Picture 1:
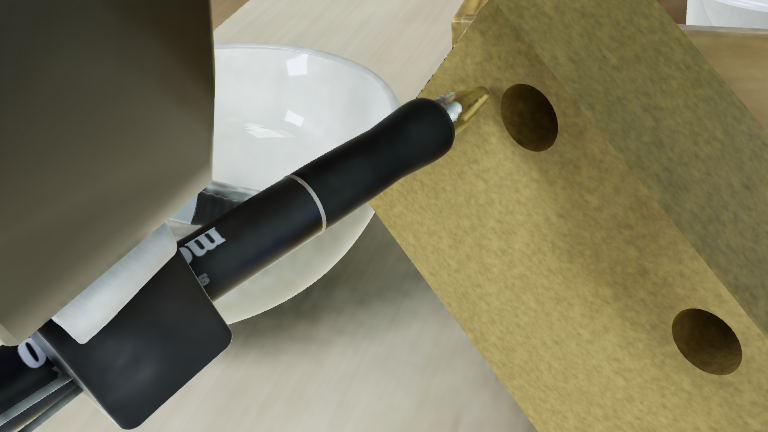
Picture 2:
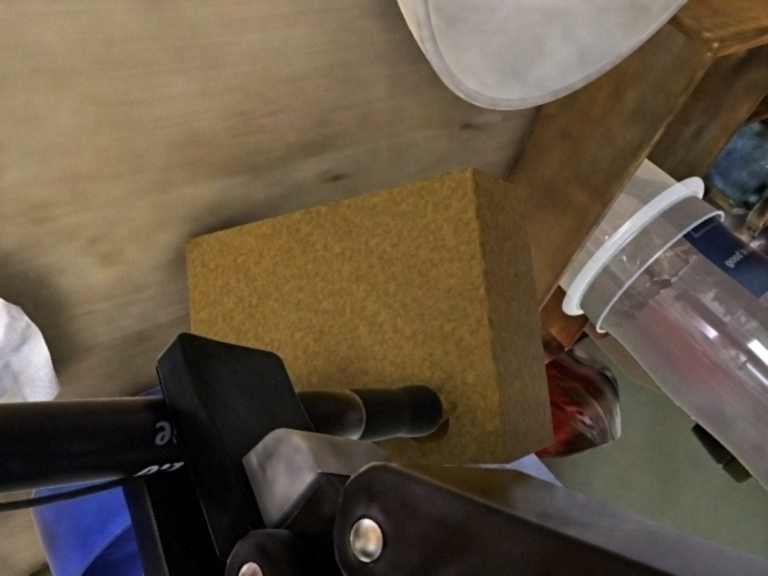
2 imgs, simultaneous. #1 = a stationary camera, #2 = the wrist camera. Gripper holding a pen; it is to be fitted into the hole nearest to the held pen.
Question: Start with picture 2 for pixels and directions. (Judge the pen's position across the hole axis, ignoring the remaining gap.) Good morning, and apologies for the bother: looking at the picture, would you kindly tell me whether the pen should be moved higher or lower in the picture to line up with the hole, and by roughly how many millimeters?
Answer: Lower, by 1.5 mm
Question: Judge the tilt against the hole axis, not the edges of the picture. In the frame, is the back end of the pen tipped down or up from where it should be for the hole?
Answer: up
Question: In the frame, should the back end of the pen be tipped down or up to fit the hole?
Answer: down
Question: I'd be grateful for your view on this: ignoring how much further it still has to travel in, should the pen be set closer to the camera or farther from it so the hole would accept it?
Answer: farther
